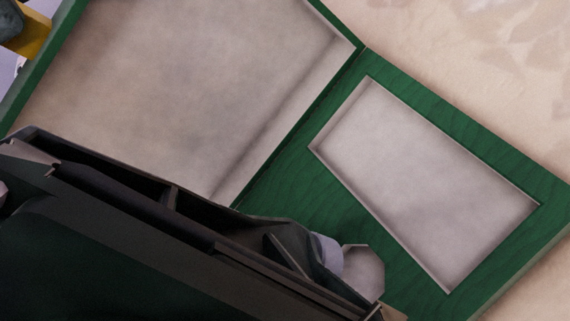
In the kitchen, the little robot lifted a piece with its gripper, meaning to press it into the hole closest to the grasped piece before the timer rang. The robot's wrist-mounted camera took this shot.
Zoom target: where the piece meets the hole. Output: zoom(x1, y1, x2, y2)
zoom(270, 161, 430, 321)
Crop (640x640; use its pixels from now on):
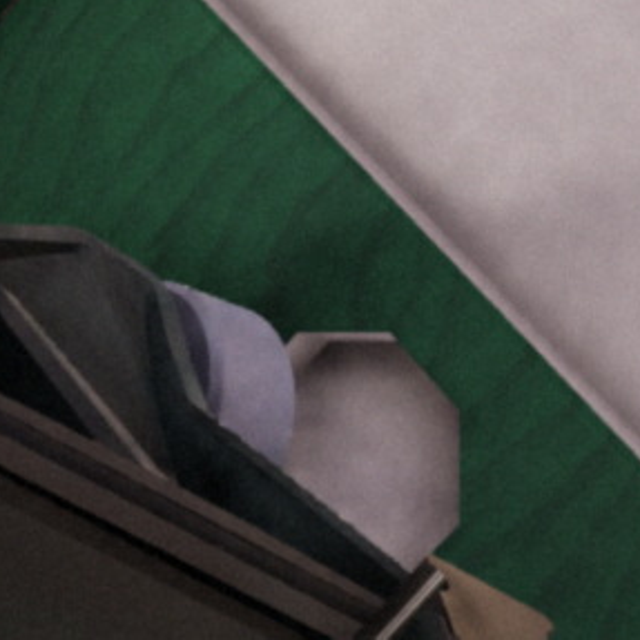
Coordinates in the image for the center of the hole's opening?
[335, 461]
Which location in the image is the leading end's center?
[216, 422]
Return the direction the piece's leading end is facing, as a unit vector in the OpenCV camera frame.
[0.77, 0.36, 0.53]
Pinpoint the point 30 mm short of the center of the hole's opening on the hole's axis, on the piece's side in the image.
[195, 441]
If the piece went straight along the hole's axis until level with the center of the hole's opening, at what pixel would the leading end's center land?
[267, 430]
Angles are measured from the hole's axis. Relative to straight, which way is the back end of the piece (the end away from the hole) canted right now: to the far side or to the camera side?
Far side
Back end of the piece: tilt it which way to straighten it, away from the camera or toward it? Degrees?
Toward the camera, 16°
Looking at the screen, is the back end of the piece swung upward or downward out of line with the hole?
upward
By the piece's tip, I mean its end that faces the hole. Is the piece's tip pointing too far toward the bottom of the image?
Yes
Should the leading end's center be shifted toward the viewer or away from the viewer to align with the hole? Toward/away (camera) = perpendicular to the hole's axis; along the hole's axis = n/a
Toward
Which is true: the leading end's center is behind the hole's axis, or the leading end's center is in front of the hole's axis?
Behind
